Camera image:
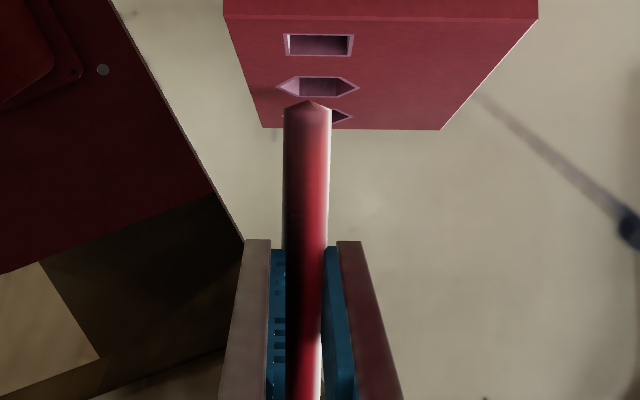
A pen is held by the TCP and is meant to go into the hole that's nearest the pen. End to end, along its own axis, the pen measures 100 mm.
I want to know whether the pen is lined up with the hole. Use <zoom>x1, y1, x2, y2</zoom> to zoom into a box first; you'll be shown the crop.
<zoom>180, 10, 430, 260</zoom>
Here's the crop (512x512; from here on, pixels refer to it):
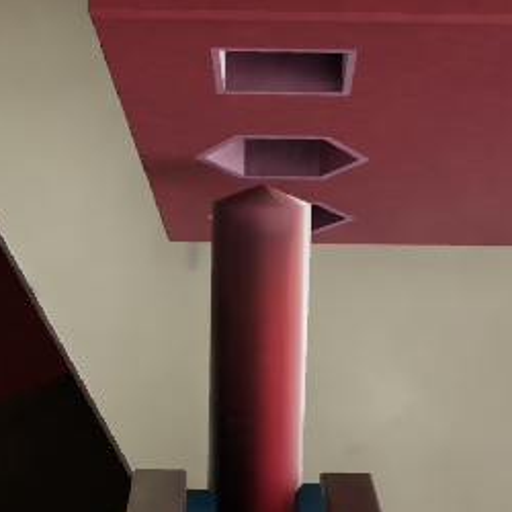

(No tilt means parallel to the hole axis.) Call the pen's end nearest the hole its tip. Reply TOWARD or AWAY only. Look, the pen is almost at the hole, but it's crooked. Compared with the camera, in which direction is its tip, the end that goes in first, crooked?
TOWARD

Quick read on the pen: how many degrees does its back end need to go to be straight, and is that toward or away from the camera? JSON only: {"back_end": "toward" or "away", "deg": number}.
{"back_end": "toward", "deg": 22}

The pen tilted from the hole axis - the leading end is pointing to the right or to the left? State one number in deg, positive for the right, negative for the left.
1

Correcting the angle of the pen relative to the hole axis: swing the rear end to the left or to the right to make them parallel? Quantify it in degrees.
Right, 1°

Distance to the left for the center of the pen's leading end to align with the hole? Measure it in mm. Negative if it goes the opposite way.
-2.0

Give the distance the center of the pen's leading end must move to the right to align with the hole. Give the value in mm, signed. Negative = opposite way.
2.0
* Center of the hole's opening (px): [281, 158]
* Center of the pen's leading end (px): [262, 183]
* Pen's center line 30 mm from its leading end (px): [255, 455]
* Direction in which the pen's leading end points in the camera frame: [0.03, -0.96, -0.28]
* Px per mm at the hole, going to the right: 9.5
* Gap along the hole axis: 2.8 mm
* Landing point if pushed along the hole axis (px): [262, 158]
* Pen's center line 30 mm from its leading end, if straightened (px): [258, 470]
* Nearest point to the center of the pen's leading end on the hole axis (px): [281, 184]
